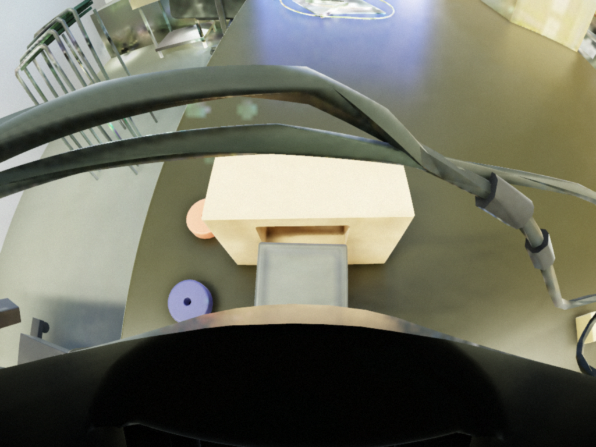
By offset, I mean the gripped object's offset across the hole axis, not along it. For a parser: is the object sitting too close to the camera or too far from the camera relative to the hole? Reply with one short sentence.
It is too far from the camera.
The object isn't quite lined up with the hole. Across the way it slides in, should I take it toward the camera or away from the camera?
toward
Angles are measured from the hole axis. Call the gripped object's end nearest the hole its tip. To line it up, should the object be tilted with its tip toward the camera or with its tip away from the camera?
Tilt it 6° with its tip away from the camera.
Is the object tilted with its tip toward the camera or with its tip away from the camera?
It's tilted 6° with its tip toward the camera.
